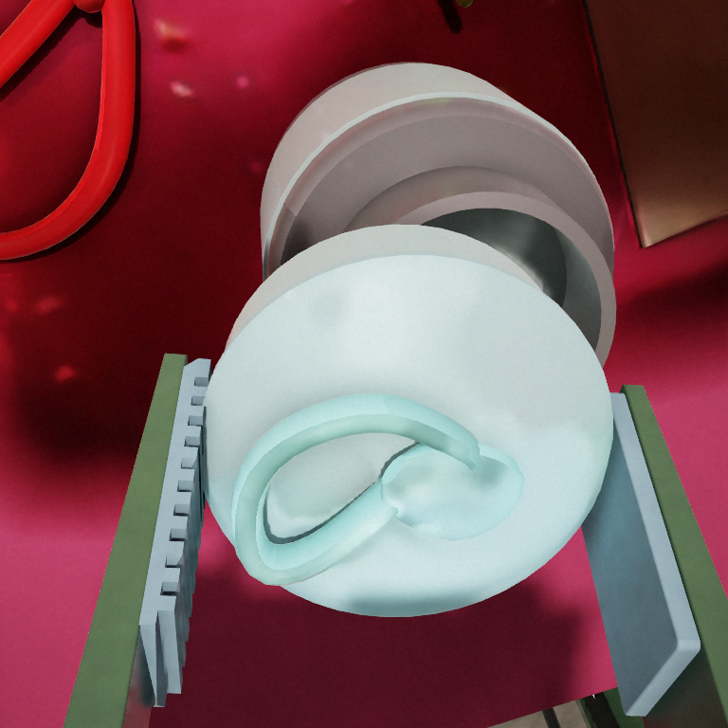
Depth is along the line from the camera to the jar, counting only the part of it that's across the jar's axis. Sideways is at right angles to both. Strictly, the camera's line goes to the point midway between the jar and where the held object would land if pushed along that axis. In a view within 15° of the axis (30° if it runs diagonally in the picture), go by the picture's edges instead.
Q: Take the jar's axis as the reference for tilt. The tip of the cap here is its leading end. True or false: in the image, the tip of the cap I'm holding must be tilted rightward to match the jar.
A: False
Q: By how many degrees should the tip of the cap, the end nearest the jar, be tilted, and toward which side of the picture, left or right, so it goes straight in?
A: 3° to the left
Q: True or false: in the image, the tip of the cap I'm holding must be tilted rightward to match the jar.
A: False
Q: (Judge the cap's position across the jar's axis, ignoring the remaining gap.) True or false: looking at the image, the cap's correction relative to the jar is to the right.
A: True
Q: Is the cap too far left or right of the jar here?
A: left
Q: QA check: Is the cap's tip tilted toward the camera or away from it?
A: The tip is tilted 3° away from the camera.
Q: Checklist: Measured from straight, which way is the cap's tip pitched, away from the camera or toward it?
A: The tip is pitched 3° away from the camera.
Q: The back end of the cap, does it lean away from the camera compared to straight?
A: No
